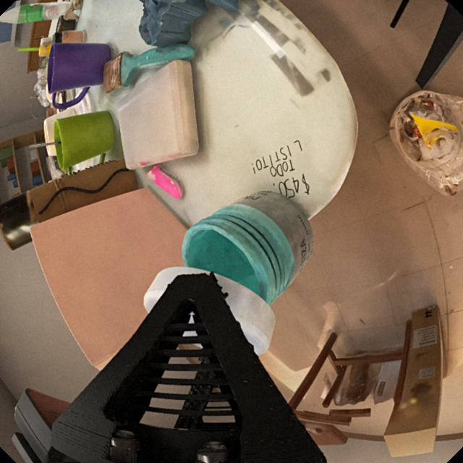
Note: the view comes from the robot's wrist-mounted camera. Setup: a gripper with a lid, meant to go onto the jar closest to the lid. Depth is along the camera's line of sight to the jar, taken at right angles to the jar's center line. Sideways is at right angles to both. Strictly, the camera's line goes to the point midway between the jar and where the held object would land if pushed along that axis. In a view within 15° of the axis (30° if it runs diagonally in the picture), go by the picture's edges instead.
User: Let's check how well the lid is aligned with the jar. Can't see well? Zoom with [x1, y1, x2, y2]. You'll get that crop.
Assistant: [100, 110, 340, 350]
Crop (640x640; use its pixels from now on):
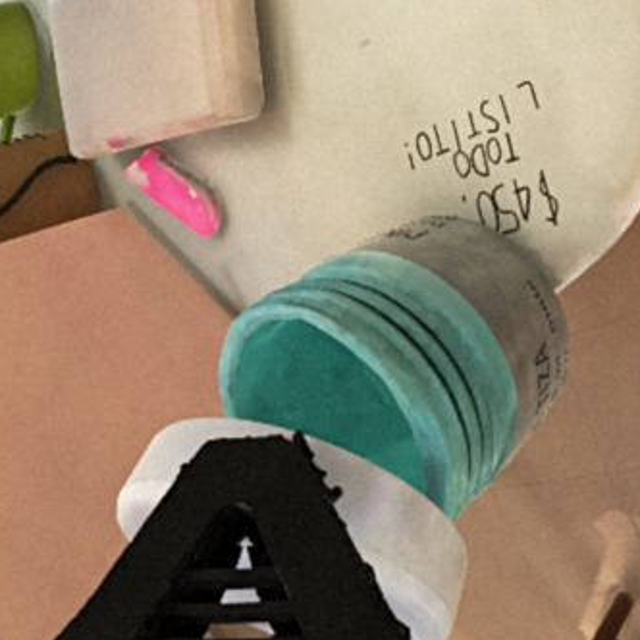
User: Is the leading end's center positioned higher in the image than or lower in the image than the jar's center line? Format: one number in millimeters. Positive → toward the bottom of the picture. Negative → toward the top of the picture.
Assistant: 11.7
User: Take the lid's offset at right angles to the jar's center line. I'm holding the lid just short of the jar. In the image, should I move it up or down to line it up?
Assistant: up
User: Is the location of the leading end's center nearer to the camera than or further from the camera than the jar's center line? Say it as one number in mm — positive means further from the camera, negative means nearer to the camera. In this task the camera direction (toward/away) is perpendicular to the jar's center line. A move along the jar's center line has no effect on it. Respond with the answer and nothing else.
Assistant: -0.6
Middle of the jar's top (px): [316, 443]
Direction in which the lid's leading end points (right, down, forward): [0.30, -0.66, 0.69]
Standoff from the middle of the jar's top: 16.5 mm
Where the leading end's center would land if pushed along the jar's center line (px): [350, 482]
